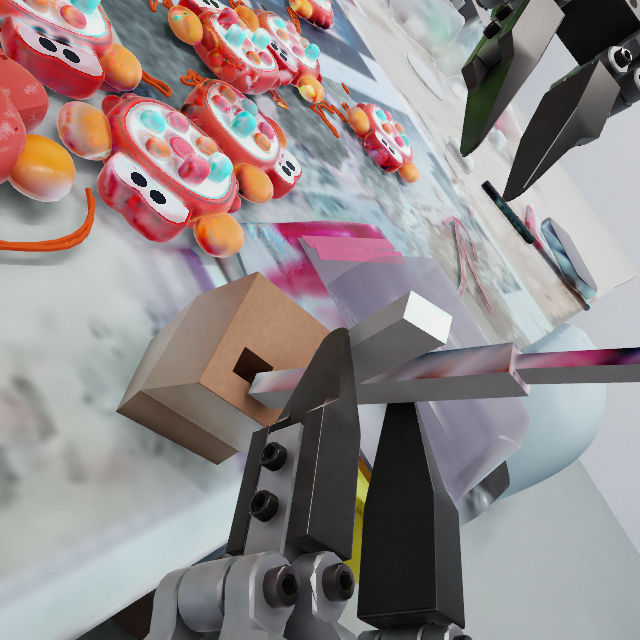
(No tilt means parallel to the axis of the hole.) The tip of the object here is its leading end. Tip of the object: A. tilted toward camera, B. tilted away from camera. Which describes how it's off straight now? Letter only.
A

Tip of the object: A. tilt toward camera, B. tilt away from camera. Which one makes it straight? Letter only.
B

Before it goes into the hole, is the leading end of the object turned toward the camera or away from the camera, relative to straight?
toward

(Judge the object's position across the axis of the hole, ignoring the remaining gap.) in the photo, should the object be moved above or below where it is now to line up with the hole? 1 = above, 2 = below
1

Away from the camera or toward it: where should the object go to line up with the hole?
Toward it

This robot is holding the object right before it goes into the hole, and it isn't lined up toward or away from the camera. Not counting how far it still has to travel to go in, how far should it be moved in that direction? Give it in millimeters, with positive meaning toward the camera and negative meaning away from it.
+1.2 mm
